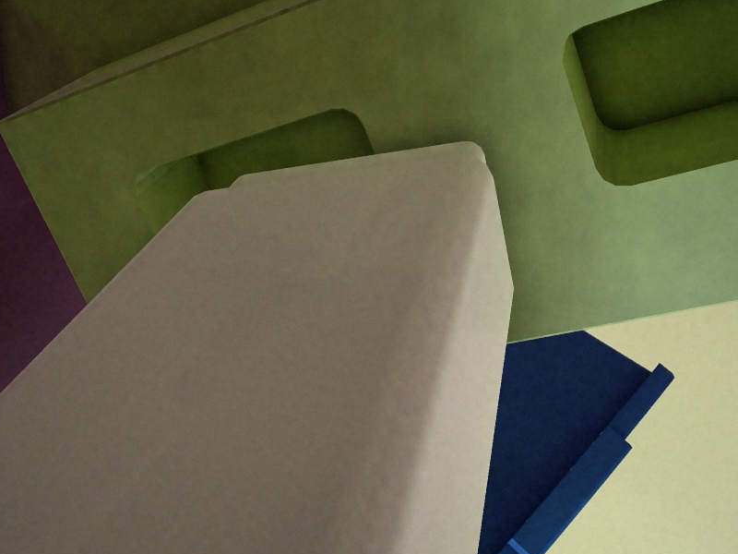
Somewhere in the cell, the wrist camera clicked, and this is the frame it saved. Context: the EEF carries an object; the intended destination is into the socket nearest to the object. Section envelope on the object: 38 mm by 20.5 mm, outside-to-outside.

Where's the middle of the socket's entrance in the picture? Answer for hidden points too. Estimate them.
[261, 207]
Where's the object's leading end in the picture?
[362, 216]
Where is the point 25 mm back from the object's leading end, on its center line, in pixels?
[314, 308]
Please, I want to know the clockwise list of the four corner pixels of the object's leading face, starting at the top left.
[230, 176], [481, 138], [503, 258], [261, 282]
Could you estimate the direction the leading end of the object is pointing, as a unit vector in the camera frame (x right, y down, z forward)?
[0.30, -0.40, 0.86]
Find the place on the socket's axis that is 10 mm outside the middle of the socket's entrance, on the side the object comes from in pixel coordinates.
[239, 234]
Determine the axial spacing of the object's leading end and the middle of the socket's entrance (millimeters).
12.3
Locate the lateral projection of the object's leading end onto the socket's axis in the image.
[233, 241]
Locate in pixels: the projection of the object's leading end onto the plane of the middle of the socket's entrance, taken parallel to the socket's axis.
[382, 181]
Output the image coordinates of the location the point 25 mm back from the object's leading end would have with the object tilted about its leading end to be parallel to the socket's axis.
[309, 308]
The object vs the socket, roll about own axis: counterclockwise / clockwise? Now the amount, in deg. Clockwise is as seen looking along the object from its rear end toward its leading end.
8.3 degrees clockwise
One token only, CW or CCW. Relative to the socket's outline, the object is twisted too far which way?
CW
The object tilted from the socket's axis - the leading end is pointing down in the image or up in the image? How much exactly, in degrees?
0.2 degrees down
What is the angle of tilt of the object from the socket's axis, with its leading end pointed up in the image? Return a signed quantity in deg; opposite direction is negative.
-0.2
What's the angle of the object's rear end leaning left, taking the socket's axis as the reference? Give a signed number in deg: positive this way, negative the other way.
-1.1
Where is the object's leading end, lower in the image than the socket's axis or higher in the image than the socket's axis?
Higher
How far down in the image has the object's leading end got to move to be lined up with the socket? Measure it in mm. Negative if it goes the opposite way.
6.6
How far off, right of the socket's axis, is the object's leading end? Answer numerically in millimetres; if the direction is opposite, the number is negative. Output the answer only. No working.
18.3
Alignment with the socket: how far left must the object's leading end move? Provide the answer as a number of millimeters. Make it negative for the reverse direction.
18.3
